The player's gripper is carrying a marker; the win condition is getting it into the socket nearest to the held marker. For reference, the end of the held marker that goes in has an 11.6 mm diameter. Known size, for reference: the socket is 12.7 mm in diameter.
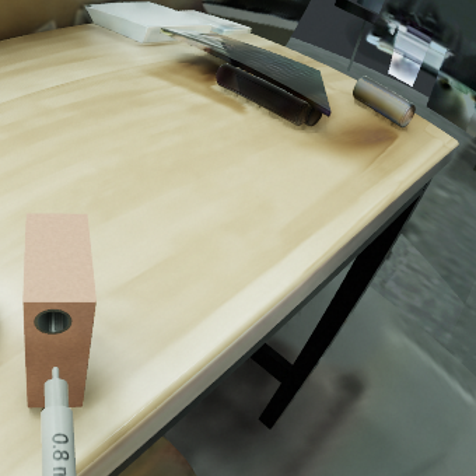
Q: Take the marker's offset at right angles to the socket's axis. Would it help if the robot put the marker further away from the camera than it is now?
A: No
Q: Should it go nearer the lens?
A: Yes
